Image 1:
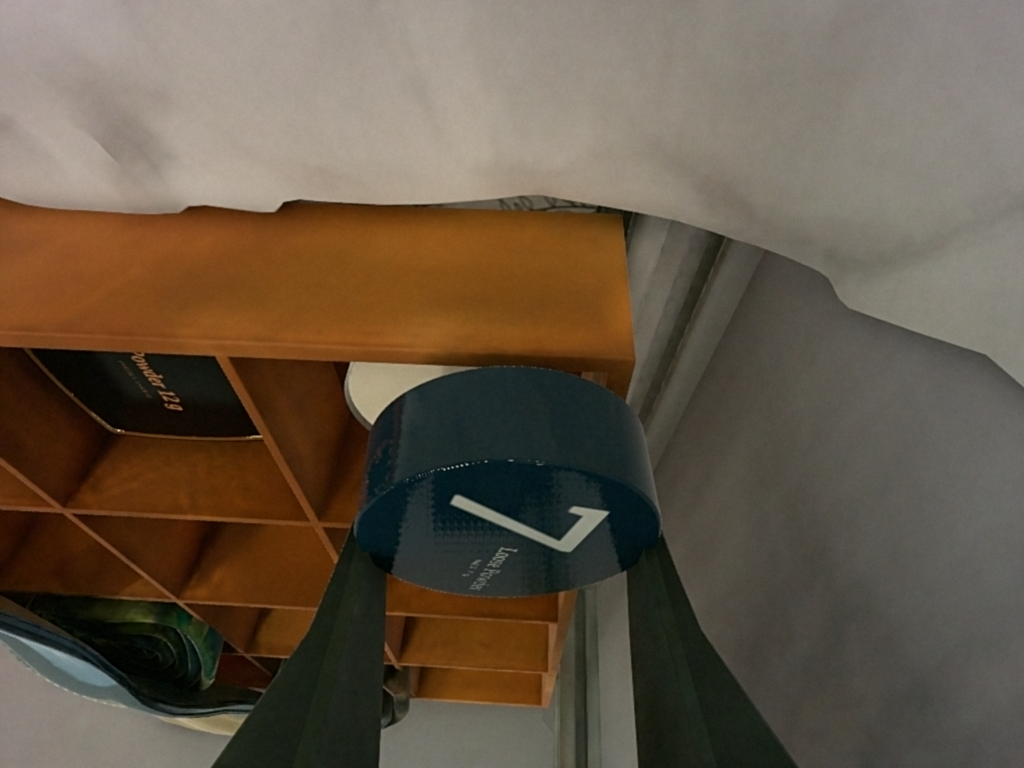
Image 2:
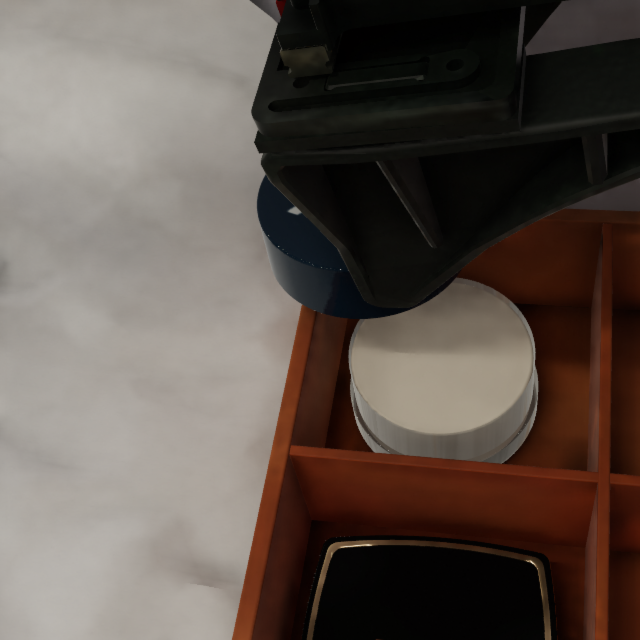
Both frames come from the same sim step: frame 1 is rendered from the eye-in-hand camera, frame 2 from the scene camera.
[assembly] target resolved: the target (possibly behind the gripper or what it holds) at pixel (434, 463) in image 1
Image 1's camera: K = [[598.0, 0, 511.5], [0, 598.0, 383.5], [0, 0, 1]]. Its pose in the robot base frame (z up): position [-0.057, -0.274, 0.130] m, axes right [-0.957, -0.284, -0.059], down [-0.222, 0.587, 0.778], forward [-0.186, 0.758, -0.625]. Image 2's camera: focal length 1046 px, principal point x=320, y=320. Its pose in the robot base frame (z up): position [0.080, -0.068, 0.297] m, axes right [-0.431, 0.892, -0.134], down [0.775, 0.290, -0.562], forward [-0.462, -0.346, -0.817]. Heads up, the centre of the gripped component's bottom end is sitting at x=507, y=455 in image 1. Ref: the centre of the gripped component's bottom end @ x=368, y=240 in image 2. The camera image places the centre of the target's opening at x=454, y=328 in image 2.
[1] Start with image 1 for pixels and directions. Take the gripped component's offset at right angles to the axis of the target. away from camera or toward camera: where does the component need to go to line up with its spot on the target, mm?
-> away from camera, 28 mm
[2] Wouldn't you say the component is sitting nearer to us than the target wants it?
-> Yes
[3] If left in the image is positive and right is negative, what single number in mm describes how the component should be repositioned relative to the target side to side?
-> +17 mm
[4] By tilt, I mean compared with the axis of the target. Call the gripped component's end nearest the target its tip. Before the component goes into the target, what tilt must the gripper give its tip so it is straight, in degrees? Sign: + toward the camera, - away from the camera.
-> +2°
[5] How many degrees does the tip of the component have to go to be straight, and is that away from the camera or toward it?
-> 2°, toward the camera
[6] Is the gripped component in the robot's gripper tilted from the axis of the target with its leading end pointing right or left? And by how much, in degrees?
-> 4 degrees left
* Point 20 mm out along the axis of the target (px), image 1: x=422, y=534
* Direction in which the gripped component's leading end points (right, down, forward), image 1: [-0.02, -0.77, 0.64]
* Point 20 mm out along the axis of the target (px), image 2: x=452, y=287
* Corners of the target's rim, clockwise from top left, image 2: x=336, y=211, x=604, y=222, x=599, y=472, x=289, y=445
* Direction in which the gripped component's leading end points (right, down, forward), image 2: [0.14, 0.63, 0.77]
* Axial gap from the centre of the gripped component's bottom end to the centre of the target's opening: 13 mm
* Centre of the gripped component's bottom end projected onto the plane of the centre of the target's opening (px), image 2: x=373, y=267
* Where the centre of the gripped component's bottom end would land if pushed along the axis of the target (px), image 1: x=510, y=407
